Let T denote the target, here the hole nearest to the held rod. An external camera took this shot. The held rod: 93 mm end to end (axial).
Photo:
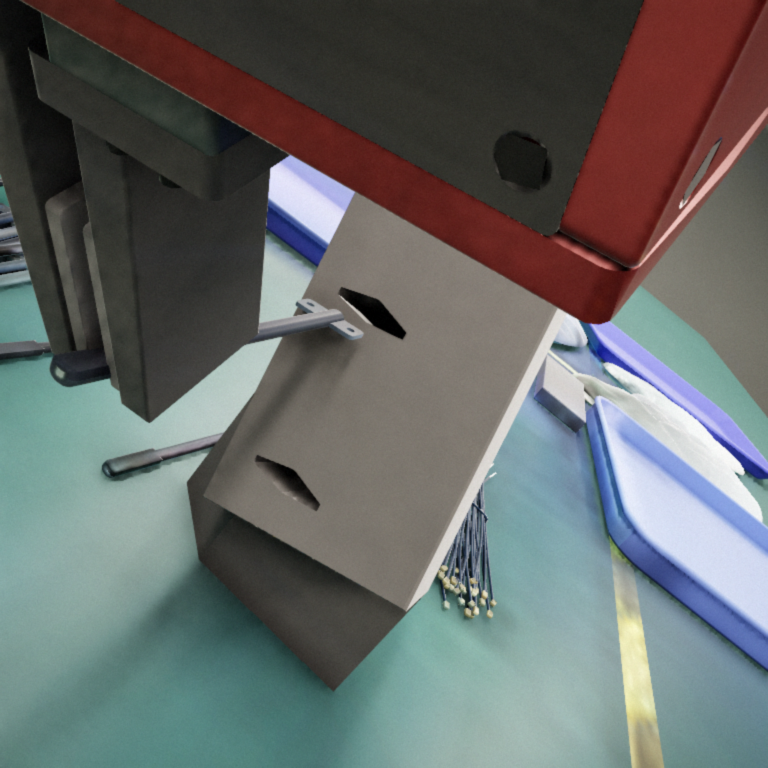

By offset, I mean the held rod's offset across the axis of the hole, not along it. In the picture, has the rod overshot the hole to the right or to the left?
It has overshot to the left.

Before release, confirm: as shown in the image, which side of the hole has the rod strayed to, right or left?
Left

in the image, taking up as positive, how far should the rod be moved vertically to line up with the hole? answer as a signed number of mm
+1.5 mm

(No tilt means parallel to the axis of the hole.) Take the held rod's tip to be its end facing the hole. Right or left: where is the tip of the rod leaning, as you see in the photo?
right

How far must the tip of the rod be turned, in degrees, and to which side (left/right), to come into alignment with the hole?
14 degrees, left

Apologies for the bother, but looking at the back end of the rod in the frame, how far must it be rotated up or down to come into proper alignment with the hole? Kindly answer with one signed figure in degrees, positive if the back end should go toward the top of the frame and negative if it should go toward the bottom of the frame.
+15°
